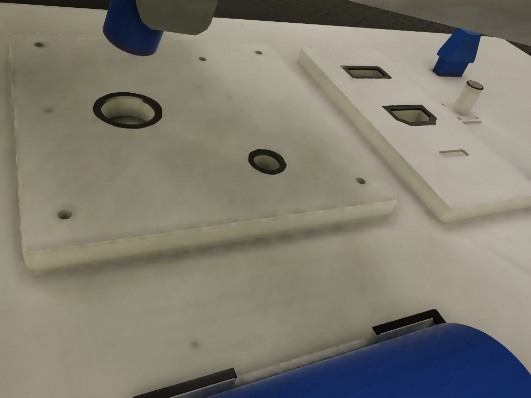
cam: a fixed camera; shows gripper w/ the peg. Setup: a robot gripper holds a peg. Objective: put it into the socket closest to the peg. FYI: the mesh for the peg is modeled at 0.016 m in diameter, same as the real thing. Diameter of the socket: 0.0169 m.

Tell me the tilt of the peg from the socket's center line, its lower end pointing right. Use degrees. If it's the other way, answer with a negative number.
-14
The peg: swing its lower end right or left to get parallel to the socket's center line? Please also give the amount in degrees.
right, 14°
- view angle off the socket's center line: 58°
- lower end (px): x=130, y=39
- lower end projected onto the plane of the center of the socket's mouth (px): x=128, y=109
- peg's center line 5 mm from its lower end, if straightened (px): x=130, y=23
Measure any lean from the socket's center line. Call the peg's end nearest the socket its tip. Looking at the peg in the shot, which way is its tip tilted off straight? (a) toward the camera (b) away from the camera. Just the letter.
b
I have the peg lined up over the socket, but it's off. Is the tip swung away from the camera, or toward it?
Away from the camera.
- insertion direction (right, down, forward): [-0.22, 0.73, 0.65]
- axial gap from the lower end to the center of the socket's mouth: 24.1 mm
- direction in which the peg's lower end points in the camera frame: [-0.47, 0.63, 0.62]
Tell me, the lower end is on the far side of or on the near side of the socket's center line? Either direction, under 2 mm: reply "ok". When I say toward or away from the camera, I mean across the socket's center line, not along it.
ok
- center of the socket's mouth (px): x=128, y=109
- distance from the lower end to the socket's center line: 0.1 mm
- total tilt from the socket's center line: 15°
